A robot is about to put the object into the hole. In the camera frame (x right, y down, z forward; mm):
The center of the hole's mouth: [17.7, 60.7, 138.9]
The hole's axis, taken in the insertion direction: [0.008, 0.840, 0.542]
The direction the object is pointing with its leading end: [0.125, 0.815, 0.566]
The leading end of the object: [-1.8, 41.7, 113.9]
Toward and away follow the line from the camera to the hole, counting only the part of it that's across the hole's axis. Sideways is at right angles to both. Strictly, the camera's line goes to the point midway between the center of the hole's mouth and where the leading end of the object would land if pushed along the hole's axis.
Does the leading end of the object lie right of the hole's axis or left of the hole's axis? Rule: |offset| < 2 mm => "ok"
Left

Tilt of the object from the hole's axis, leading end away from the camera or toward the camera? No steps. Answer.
Away

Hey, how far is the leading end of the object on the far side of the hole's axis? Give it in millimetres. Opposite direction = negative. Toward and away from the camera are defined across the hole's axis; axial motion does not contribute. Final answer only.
-12

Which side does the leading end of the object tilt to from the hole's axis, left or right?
Right
